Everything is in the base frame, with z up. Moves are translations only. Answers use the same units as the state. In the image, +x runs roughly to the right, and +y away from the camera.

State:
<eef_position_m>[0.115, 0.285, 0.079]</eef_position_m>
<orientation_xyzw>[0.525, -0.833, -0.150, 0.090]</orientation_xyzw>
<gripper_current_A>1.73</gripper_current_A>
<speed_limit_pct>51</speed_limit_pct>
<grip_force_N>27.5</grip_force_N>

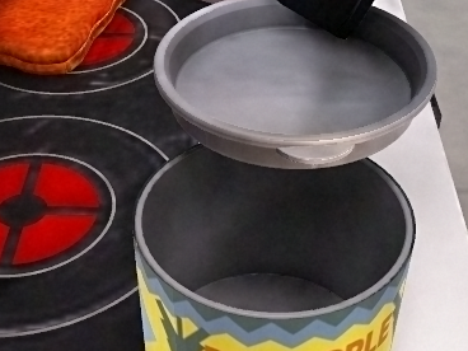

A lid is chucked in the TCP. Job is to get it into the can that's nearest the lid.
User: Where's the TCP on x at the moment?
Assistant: 0.115
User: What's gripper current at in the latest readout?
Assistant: 1.73 A
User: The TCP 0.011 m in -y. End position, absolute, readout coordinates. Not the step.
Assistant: [0.115, 0.274, 0.079]
